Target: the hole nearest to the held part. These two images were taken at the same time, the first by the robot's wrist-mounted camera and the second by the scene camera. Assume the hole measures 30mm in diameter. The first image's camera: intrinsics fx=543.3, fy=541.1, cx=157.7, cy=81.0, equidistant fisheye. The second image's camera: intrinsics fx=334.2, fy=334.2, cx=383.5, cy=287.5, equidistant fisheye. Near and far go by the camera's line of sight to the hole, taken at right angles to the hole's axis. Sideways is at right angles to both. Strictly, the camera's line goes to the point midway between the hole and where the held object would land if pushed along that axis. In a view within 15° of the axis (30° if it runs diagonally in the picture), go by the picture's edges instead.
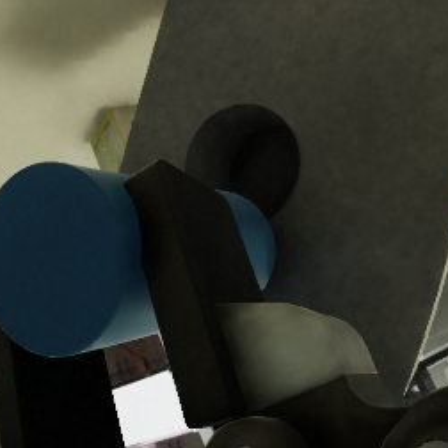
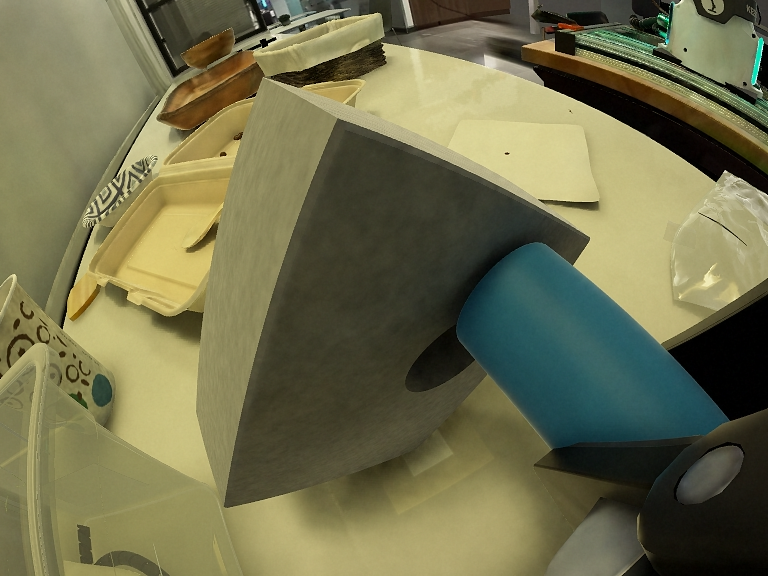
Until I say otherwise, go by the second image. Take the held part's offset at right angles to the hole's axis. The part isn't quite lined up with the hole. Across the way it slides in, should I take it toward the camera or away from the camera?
away
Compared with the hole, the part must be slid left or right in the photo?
Left
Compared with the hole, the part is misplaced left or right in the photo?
Right
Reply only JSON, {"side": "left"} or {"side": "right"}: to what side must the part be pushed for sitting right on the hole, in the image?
{"side": "left"}
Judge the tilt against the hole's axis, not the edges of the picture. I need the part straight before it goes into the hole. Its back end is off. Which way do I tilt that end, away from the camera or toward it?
Away from the camera.
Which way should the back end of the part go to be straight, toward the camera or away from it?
Away from the camera, by 1.9°.
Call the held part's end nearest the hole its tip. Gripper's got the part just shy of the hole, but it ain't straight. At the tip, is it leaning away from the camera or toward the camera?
Away
